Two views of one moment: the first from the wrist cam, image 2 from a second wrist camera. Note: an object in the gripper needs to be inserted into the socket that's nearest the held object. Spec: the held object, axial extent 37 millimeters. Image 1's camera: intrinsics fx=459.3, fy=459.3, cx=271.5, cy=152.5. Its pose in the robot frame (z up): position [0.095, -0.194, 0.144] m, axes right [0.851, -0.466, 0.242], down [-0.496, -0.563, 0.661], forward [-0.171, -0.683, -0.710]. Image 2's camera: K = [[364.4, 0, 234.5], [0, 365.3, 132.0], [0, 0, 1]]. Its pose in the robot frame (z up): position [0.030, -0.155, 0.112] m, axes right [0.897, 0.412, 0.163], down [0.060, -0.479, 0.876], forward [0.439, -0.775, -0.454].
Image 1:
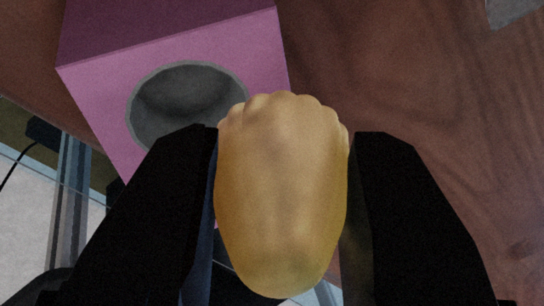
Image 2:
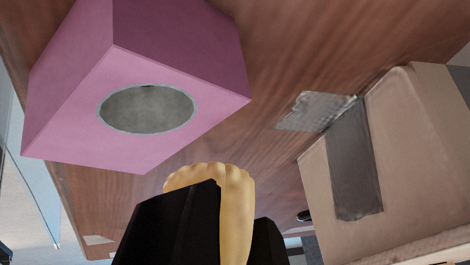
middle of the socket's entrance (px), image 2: (148, 112)
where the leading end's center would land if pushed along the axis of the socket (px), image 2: (200, 118)

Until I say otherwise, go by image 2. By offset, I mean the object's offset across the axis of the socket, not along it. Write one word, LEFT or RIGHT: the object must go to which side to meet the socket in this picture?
LEFT
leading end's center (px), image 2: (209, 186)

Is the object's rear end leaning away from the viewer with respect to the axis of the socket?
no

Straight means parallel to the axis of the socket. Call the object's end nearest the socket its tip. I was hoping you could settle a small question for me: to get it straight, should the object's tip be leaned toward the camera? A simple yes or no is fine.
Yes
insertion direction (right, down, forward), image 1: [-0.24, -0.66, 0.71]
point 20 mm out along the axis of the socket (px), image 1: (199, 164)
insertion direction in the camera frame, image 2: [-0.16, -0.88, 0.45]

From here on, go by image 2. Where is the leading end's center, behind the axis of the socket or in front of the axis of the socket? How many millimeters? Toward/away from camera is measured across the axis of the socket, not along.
behind, 8.0 mm

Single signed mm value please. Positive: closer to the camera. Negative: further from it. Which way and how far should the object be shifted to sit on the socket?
8.0
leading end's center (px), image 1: (279, 146)
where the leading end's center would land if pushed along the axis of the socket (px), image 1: (253, 80)
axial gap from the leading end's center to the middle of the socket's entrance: 27.4 mm
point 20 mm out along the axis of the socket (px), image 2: (151, 163)
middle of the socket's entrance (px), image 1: (189, 115)
